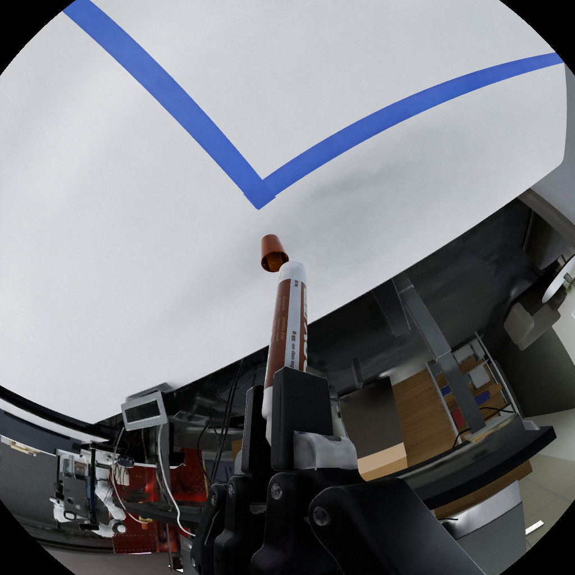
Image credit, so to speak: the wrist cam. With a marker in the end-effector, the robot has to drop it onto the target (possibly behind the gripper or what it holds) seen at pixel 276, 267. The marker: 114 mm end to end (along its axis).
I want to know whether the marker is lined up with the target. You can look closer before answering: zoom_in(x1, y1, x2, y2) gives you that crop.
zoom_in(220, 220, 320, 320)
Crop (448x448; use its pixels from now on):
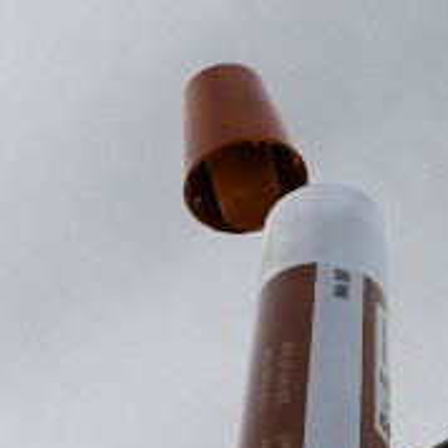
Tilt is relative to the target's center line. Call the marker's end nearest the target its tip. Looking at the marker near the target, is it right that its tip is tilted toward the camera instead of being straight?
No
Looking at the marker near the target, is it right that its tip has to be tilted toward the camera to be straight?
Yes
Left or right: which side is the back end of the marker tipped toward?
Left
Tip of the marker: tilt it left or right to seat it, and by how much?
Left by 13°
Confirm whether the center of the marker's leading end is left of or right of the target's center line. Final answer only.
right
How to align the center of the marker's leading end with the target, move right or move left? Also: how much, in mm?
left, 9.5 mm
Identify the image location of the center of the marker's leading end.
(327, 233)
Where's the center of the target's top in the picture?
(252, 210)
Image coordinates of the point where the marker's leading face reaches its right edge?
(389, 225)
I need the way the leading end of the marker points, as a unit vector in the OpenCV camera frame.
[0.06, -0.65, 0.76]
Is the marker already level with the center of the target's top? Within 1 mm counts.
no
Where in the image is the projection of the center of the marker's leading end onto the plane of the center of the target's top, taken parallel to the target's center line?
(314, 191)
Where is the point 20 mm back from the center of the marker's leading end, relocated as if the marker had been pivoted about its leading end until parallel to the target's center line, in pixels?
(360, 338)
